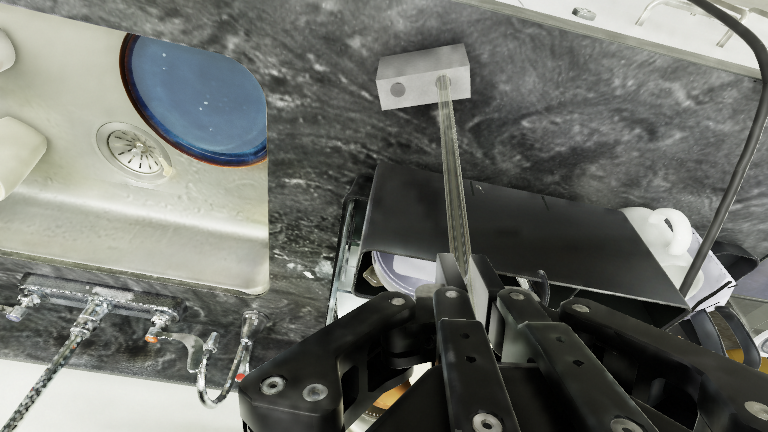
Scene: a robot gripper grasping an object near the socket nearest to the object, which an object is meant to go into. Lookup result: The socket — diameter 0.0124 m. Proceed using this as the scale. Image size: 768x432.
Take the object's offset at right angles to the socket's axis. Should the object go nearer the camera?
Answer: No
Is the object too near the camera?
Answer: Yes
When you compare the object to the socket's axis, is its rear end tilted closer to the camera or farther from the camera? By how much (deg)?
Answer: 4.9° farther
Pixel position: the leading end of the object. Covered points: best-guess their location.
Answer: (442, 78)
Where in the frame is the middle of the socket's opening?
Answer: (443, 83)
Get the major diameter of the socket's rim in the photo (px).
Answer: 17
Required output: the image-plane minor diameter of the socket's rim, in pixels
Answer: 15
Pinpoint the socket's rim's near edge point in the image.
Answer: (442, 75)
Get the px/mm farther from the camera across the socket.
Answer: 1.2
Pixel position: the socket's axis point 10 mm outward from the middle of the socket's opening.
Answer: (443, 88)
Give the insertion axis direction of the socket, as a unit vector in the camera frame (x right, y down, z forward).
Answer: [0.06, -0.68, 0.73]
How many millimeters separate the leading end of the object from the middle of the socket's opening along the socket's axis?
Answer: 2.0 mm
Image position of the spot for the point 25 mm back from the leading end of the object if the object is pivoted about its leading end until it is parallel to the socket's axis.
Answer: (444, 92)
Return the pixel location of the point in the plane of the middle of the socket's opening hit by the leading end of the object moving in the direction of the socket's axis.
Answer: (442, 77)
